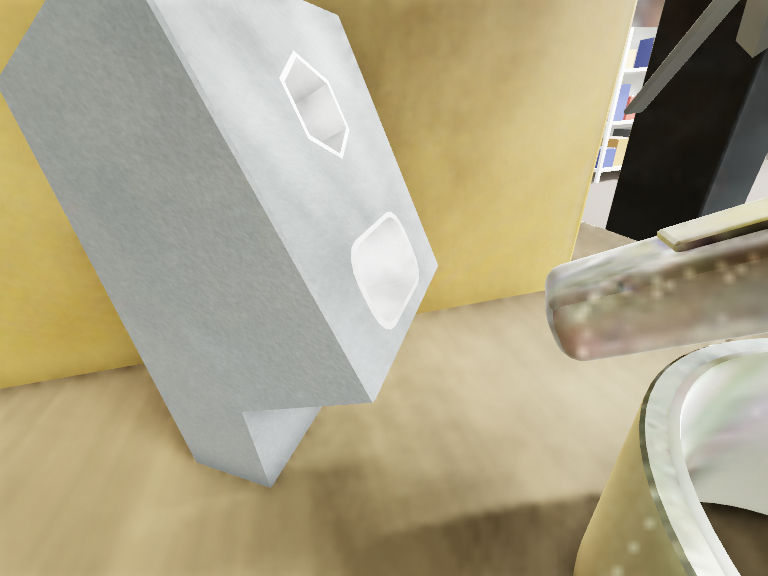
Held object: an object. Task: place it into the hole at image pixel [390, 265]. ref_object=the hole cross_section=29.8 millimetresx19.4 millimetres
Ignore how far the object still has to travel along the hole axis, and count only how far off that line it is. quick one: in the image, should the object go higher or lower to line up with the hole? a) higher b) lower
a

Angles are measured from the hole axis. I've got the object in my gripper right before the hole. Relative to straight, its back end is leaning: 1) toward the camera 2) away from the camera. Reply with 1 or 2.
1

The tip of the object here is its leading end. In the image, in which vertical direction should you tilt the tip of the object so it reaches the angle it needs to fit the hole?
Up

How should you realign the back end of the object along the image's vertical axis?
Tilt it down

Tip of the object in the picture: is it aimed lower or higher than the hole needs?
lower

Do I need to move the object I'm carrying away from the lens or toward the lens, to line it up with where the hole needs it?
I need to move it toward the lens.
